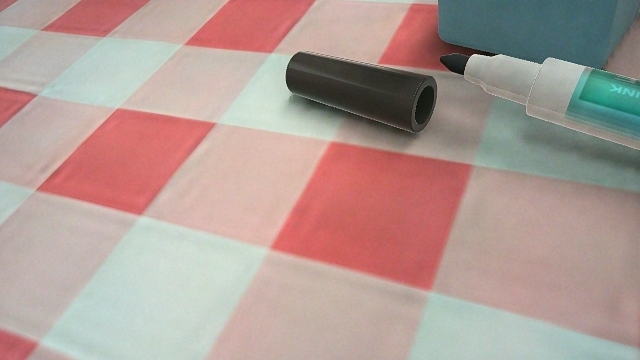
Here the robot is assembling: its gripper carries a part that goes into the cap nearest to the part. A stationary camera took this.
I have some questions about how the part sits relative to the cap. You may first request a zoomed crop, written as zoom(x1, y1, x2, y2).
zoom(360, 0, 580, 220)
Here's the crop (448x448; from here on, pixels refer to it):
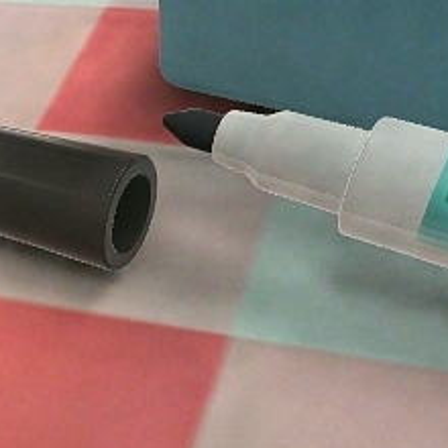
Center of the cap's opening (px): (131, 214)
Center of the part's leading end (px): (163, 119)
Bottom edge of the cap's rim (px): (120, 253)
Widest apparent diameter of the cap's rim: 81 px
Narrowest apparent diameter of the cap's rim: 31 px
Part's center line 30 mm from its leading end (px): (391, 183)
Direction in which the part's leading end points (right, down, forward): [-0.83, -0.36, 0.43]

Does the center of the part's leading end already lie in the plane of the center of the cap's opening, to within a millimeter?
Yes
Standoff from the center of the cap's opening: 0.6 mm
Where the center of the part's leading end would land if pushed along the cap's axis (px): (159, 118)

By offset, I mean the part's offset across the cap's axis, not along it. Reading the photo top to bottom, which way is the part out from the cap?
Toward the top

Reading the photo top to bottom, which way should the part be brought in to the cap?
Toward the bottom

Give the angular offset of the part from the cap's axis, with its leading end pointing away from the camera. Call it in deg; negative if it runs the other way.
-3.9

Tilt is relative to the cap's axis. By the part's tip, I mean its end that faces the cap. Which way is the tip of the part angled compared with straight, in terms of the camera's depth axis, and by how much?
Toward the camera, 3.9°

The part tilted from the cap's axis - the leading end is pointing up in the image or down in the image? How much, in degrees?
Up, 3.3°
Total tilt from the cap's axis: 5.1°
